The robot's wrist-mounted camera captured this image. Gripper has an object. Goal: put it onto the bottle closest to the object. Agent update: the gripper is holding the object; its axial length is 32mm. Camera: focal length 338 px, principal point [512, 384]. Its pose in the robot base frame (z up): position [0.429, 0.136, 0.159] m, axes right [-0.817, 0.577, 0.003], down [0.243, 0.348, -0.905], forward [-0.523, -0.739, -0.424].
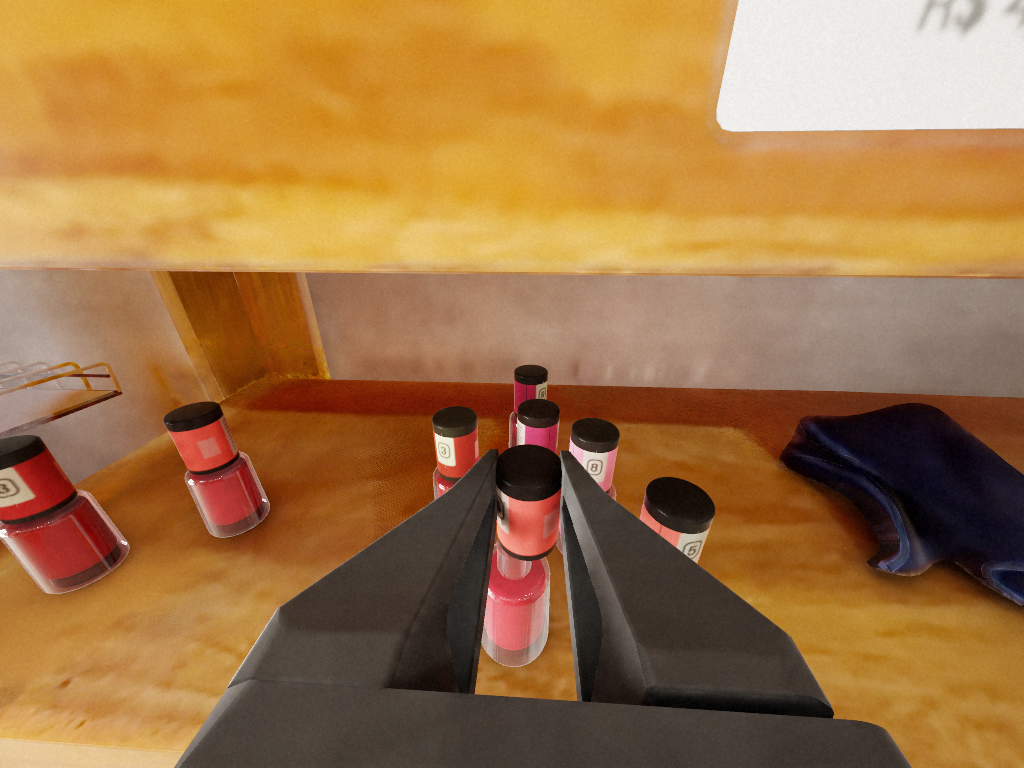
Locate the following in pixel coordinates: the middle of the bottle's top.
[514, 542]
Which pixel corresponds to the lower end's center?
[527, 533]
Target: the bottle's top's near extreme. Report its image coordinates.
[513, 558]
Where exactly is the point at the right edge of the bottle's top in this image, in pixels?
[532, 543]
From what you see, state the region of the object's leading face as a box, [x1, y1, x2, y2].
[497, 510, 557, 560]
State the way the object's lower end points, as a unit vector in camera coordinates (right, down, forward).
[0.00, 0.90, 0.43]
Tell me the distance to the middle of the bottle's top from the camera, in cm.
13.7 cm
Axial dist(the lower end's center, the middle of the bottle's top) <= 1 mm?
No
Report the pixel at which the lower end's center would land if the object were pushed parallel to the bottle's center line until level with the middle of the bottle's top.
[527, 543]
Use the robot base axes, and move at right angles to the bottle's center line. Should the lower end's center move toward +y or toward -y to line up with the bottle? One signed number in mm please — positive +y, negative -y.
-3.1
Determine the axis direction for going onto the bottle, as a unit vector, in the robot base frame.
[0.00, 0.00, -1.00]
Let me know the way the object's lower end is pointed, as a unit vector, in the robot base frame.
[-0.01, 0.00, -1.00]
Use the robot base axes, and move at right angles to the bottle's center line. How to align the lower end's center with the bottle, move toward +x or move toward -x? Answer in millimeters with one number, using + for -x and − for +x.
-3.5
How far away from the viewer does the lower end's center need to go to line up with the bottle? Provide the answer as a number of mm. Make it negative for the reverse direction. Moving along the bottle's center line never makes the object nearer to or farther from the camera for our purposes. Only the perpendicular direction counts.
0.3
